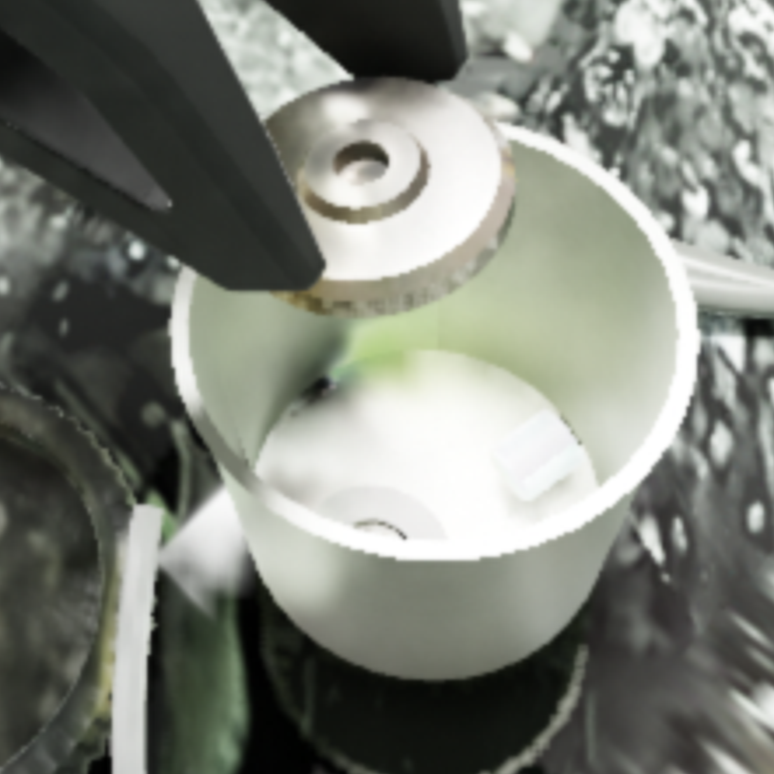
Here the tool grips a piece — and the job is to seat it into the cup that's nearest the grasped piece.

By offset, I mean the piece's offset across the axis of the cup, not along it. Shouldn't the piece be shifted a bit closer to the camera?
Yes

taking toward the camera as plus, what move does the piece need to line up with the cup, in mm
+3.7 mm

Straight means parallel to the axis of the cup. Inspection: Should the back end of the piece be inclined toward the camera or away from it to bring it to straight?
The back end should be inclined 3° toward the camera.

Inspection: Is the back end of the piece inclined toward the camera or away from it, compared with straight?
The back end is inclined 3° away from the camera.

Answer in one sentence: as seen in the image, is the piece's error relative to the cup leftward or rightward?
Its error is leftward.

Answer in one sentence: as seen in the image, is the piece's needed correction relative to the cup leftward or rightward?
Its needed correction is rightward.

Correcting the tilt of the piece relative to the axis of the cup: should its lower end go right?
No

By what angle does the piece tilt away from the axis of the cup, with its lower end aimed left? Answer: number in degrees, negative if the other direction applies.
-5
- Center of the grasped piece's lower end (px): [368, 205]
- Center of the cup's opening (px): [424, 311]
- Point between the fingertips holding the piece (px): [353, 175]
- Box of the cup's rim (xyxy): [187, 127, 678, 540]
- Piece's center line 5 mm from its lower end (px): [363, 175]
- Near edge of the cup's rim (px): [431, 542]
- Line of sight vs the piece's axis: 40 degrees
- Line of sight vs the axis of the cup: 32 degrees
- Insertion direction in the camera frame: [0.14, 0.57, 0.81]
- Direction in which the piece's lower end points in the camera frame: [0.21, 0.61, 0.76]
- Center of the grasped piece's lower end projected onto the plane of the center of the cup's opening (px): [372, 285]
